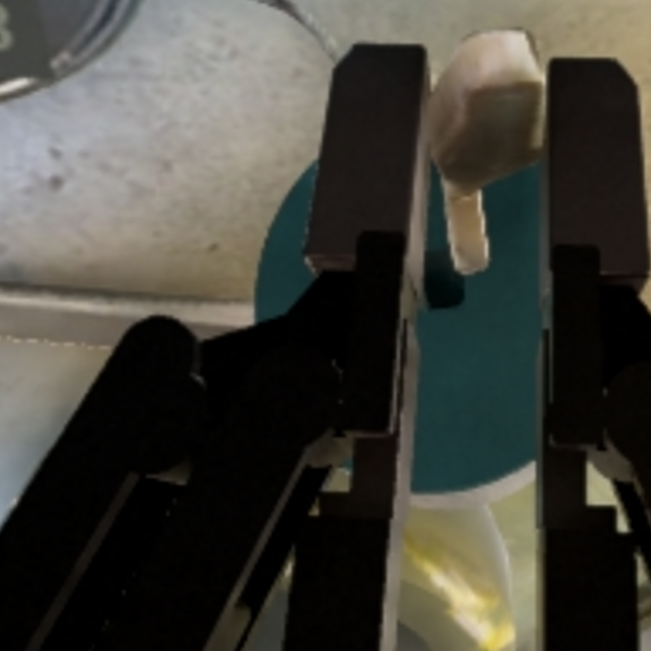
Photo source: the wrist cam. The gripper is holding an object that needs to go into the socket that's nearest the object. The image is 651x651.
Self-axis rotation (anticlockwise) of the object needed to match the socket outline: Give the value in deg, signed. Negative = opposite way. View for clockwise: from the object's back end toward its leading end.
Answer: -6

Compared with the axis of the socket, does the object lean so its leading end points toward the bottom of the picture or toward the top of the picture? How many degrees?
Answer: 1 deg up

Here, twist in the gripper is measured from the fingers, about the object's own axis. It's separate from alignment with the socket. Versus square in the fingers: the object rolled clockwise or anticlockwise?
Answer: anticlockwise

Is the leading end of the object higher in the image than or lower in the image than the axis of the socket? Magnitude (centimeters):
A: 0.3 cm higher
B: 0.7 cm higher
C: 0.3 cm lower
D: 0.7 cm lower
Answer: A

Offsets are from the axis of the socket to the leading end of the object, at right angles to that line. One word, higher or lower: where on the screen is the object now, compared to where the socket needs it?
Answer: higher

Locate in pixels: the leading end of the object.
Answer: [469, 253]

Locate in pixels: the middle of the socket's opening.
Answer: [437, 279]

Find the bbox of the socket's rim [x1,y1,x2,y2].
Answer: [410, 246, 465, 312]

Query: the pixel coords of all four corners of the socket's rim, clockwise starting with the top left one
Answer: [410, 253], [460, 246], [465, 305], [414, 312]

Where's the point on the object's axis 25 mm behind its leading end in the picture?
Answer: [463, 202]

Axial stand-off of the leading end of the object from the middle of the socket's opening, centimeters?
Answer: Unclear from nearly end-on: roughly 0 to 1.3 cm. A side view would settle it.

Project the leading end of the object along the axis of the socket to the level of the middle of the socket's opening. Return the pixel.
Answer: [470, 260]

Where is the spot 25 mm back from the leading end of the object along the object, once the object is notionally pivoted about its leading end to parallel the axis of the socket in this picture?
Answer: [463, 199]

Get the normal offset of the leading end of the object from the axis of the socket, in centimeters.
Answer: 0.5
